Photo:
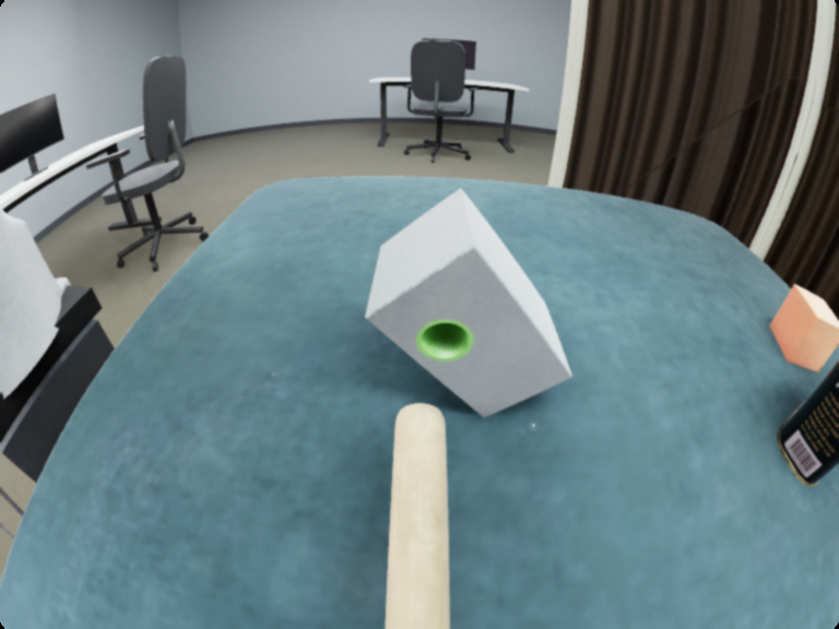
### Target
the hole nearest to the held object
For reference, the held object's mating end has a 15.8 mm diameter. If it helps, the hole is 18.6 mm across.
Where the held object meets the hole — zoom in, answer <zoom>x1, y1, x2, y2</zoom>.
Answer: <zoom>270, 210, 610, 550</zoom>
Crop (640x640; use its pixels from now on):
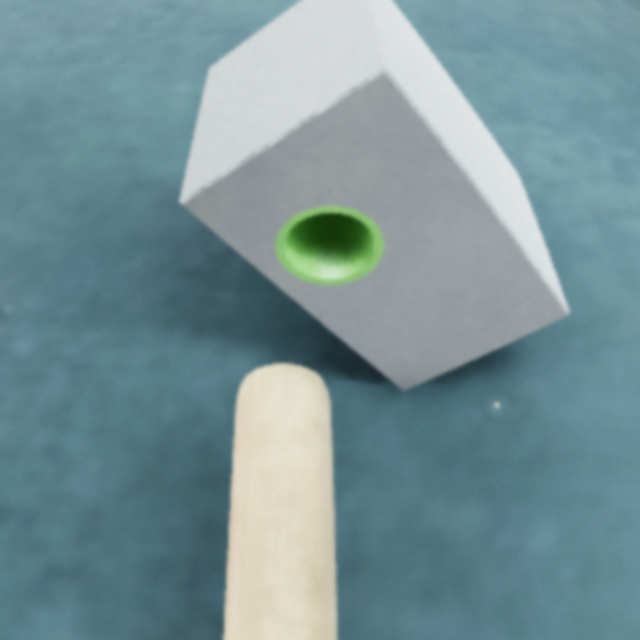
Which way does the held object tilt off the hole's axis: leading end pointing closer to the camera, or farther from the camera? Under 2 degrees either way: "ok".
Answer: ok
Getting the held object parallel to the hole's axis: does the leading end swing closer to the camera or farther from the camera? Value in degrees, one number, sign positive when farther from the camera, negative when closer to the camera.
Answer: -1.1
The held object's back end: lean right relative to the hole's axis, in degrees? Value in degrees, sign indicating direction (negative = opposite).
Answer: 0.1
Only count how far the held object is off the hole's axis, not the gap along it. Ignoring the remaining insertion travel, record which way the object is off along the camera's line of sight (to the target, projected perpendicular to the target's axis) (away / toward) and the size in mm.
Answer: Away, 1.2 mm
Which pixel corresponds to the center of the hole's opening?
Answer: x=330, y=247
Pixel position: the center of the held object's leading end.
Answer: x=283, y=381
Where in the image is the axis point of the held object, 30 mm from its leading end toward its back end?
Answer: x=280, y=545
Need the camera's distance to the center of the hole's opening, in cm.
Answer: 13.5 cm
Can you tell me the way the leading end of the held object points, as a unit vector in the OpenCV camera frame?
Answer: [0.02, -0.62, 0.78]
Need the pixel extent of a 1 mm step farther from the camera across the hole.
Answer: 3.6
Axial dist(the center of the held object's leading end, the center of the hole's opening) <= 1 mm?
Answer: No
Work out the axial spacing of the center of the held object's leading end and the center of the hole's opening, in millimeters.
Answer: 31.5 mm
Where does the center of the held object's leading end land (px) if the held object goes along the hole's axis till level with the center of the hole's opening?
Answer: x=286, y=252
